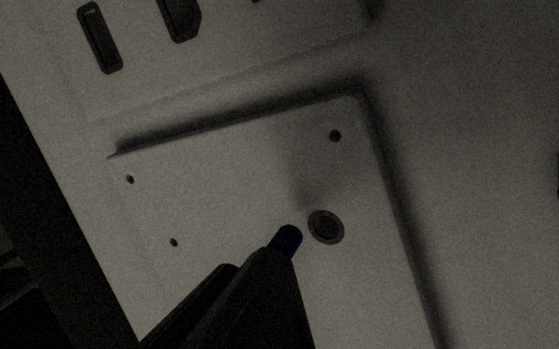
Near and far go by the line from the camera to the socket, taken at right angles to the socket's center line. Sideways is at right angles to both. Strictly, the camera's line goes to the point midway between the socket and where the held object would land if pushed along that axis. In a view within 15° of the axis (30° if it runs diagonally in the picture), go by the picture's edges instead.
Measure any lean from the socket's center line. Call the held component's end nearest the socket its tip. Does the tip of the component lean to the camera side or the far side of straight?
It leans to the far side, by 7.9°.
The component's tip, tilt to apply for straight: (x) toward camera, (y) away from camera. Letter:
x
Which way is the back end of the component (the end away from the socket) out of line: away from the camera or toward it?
Toward it
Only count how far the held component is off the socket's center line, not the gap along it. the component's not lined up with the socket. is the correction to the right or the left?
to the right
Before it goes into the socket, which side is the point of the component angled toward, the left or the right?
It's angled toward the left.
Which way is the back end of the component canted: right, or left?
It's canted right.
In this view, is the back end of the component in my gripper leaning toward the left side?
No
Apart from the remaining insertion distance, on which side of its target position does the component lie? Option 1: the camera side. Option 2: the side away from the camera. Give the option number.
2
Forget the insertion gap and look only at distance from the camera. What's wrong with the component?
Too far from the camera.
